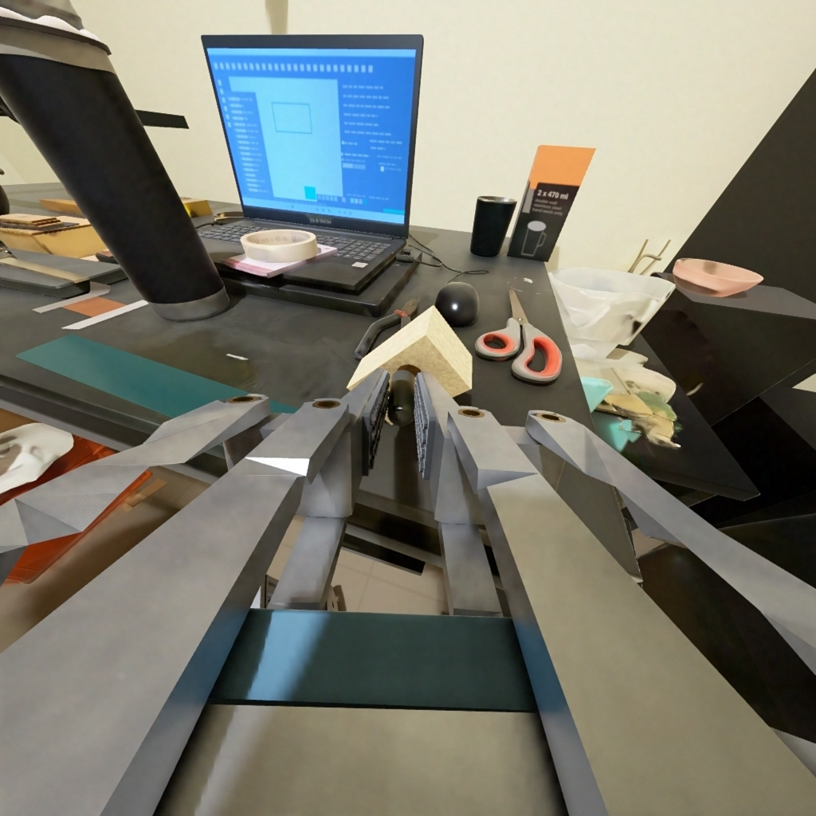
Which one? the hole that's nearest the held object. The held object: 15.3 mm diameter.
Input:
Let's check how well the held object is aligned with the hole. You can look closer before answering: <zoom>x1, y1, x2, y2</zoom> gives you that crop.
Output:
<zoom>350, 340, 460, 450</zoom>
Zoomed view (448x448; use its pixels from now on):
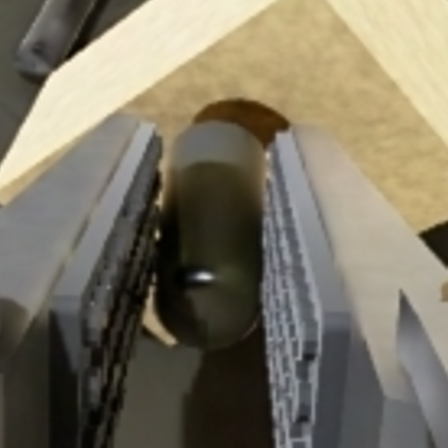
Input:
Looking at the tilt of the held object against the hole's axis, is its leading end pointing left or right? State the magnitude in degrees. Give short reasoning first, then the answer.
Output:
Leading end at [216, 164]
30 mm back along its center line: [207, 301]
If it were straight, that would be at [171, 310]
The difference has a component of 31.6 px right
At about 7.75 px/mm, that's 31.6 / 7.75 = 4.1 mm
Its rear end leans asin(4.1 / 30) = 8° that way, so its leading end points left
Answer: Left, 8°
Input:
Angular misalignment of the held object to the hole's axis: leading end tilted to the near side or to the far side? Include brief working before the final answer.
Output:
Leading end at [216, 164]
30 mm back along its center line: [207, 301]
If it were straight, that would be at [171, 310]
The difference has a component of 16.7 px to the near side
At about 5.01 px/mm, that's 16.7 / 5.01 = 3.3 mm
Its rear end leans asin(3.3 / 30) = 6° that way, so its leading end points to the far side
Answer: Far side
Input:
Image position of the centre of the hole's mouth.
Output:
[243, 146]
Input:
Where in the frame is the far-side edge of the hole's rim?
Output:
[230, 188]
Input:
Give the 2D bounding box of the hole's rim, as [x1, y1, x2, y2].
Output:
[186, 98, 301, 191]
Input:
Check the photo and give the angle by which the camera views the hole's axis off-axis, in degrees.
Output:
40°
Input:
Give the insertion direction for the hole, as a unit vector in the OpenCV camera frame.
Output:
[0.18, -0.71, 0.68]
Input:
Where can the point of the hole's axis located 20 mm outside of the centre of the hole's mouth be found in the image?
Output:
[218, 234]
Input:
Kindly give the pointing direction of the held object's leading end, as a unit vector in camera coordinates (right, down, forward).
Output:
[0.03, -0.67, 0.74]
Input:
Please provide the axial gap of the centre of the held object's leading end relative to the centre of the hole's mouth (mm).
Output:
5.8 mm
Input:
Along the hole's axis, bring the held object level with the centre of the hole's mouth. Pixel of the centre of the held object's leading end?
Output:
[224, 140]
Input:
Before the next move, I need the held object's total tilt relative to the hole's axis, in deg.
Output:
10°
